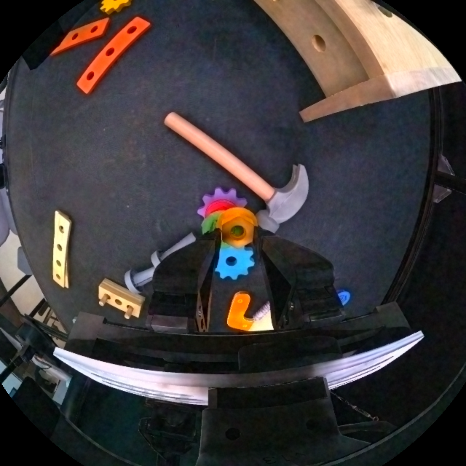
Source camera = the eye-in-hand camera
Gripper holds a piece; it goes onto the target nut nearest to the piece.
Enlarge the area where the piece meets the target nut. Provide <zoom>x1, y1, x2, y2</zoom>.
<zoom>170, 160, 280, 270</zoom>
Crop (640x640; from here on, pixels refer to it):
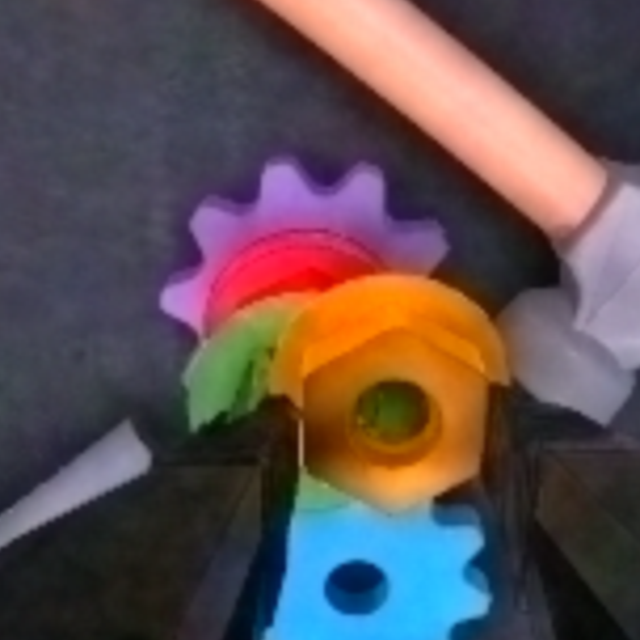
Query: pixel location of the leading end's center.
(390, 389)
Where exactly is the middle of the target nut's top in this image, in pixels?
(305, 409)
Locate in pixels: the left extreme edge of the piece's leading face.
(268, 392)
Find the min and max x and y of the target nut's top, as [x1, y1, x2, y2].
[187, 294, 424, 515]
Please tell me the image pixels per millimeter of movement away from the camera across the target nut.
6.3
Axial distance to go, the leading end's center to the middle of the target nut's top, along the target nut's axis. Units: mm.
2.9 mm
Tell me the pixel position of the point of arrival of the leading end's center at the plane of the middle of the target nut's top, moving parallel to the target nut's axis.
(389, 381)
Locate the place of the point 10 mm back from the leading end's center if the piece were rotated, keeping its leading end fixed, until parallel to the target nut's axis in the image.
(393, 417)
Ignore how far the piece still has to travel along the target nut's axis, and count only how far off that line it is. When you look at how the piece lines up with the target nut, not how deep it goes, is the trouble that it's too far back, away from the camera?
No
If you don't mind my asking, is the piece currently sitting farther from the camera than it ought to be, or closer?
closer
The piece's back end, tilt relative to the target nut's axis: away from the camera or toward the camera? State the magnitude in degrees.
0 deg
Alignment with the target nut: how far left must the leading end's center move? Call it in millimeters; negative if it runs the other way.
12.3
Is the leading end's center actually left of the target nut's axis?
No
